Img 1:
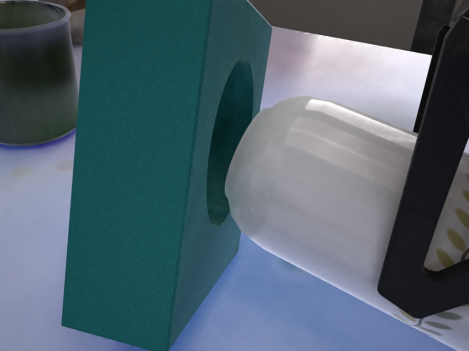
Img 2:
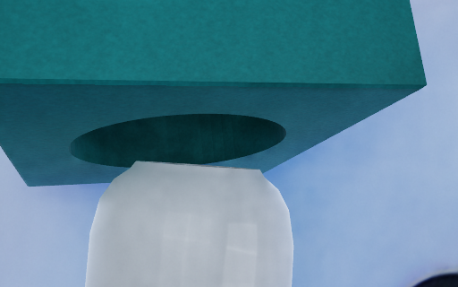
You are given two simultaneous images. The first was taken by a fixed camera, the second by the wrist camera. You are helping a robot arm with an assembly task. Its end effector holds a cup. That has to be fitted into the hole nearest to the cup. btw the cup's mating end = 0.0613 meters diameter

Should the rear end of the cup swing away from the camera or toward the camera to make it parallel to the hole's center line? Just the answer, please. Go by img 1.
Away
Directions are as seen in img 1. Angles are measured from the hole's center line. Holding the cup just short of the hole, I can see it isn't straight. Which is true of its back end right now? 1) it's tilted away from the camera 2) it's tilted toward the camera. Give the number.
2
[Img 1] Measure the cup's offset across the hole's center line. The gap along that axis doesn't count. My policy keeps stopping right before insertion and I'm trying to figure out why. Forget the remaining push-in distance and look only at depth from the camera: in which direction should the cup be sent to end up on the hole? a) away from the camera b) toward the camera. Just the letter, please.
b
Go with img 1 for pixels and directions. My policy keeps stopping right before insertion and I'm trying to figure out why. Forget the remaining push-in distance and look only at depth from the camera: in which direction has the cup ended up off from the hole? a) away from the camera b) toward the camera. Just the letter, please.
a
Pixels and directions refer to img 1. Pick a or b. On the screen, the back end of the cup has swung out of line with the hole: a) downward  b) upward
a
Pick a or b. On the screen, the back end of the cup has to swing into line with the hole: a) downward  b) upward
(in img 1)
b
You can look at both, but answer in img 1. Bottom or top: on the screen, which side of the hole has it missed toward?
bottom
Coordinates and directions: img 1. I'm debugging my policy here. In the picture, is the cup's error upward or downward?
Downward
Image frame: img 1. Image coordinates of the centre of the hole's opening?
(233, 143)
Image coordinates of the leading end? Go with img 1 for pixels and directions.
(248, 153)
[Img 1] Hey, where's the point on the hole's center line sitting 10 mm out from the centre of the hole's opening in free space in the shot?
(258, 148)
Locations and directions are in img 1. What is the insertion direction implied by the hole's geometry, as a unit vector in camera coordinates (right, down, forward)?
[-0.96, -0.18, 0.20]
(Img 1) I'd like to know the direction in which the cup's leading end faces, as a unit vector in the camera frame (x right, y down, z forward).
[-0.88, -0.42, 0.25]
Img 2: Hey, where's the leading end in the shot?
(198, 165)
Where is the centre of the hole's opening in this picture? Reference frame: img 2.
(180, 146)
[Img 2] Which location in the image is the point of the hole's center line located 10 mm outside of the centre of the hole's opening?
(182, 179)
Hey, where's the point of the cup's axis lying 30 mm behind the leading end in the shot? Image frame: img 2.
(191, 263)
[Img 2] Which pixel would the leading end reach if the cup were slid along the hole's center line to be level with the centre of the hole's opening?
(196, 148)
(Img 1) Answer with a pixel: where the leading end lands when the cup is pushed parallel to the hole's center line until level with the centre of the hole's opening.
(235, 150)
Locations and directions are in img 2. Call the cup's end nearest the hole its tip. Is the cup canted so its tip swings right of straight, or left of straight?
Right
